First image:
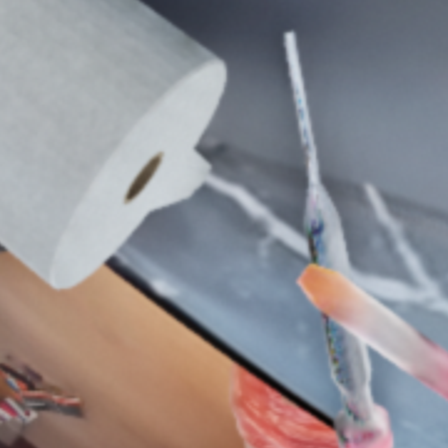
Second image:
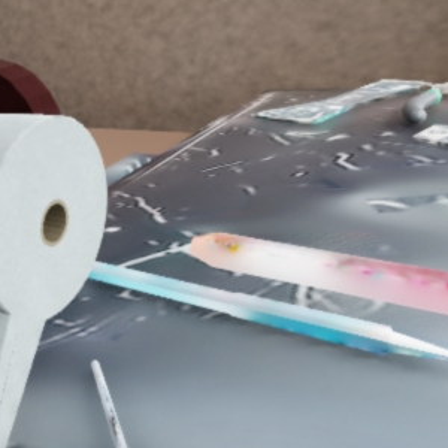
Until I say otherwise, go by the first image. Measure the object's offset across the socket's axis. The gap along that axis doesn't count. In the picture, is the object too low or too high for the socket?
It's too high in the picture.
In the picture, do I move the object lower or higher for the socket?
Move it lower in the picture.
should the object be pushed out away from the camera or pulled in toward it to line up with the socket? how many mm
pushed out away from the camera, 1.7 mm
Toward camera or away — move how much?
1.7 mm away from the camera.
